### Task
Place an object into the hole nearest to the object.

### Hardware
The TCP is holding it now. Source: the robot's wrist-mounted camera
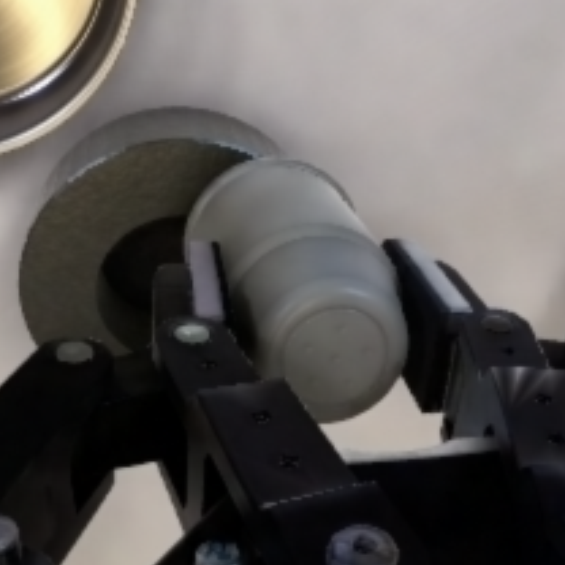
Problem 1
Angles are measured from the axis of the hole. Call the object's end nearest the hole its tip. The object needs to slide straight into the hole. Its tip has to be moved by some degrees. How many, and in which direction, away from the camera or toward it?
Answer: 9 degrees, toward the camera.
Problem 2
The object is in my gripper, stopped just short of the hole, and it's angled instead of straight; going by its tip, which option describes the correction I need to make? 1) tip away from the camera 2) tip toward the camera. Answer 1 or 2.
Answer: 2
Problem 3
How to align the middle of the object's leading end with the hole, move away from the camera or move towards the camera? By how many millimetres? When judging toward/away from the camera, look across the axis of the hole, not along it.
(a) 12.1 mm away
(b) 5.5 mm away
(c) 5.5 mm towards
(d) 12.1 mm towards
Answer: a
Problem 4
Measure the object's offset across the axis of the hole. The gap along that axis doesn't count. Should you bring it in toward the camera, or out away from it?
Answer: Out away from it
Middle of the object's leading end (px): (271, 242)
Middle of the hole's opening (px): (180, 293)
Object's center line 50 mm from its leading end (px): (310, 313)
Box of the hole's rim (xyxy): [95, 215, 264, 362]
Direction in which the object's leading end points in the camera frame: [-0.01, -0.18, 0.98]
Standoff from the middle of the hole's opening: 6.4 mm
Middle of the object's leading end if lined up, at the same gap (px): (181, 304)
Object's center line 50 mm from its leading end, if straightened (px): (311, 348)
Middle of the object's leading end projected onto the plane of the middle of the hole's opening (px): (267, 231)
